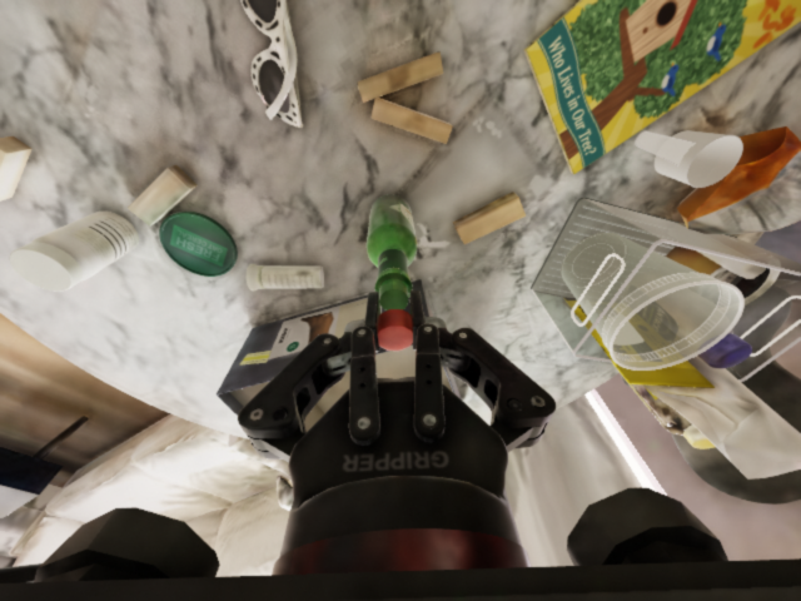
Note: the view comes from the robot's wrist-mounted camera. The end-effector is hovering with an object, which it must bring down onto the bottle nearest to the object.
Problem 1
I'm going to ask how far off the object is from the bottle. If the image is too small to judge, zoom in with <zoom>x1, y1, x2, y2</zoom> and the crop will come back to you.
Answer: <zoom>340, 260, 470, 390</zoom>
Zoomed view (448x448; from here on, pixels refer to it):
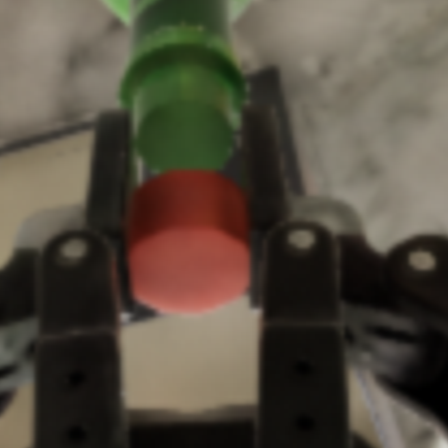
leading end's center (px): [188, 214]
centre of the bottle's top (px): [184, 141]
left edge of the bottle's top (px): [134, 143]
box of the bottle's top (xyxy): [135, 100, 233, 181]
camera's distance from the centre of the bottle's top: 20.5 cm
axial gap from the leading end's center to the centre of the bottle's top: 21.8 mm
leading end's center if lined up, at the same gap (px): [186, 212]
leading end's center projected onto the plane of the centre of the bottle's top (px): [186, 144]
